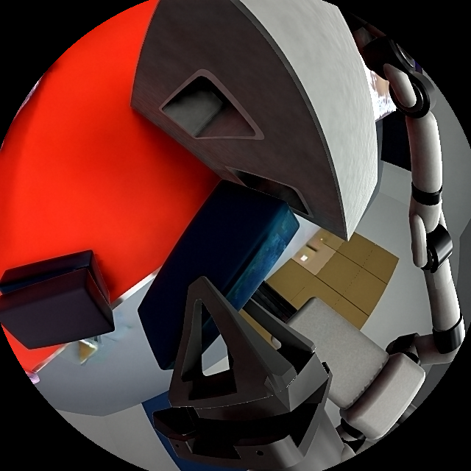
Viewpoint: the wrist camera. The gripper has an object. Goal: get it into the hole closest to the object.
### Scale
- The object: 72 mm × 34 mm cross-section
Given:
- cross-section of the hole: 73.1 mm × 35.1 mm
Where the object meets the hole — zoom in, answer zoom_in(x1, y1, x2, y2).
zoom_in(140, 120, 400, 380)
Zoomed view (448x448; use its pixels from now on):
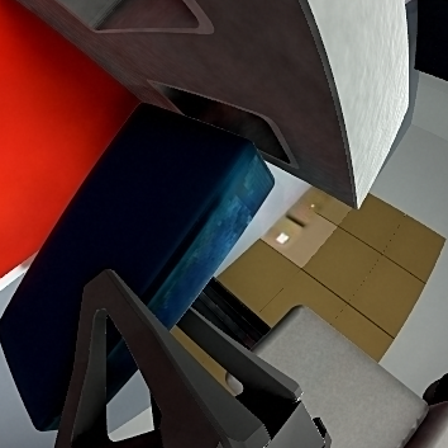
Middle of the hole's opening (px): (216,117)
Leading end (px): (204,134)
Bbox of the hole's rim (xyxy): [150, 81, 292, 165]
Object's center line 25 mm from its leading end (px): (173,179)
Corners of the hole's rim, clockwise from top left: (150,81), (265,118), (292,165), (187,118)
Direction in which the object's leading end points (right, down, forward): [0.57, -0.82, -0.01]
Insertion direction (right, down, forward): [0.58, -0.81, -0.06]
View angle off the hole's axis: 75°

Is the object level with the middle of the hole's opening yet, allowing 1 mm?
No
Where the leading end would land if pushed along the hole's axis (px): (216,118)
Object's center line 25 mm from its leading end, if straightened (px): (173,179)
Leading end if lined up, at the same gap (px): (204,134)

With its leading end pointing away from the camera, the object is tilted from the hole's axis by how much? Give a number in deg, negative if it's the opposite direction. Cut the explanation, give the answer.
3

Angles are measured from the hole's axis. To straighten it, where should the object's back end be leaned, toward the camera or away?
It should be leaned away from the camera.

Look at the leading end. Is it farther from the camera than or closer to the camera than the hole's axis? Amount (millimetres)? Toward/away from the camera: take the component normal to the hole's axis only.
Unclear from this view: somewhere between 5 mm closer and 5 mm farther. A closer look or another angle would help.
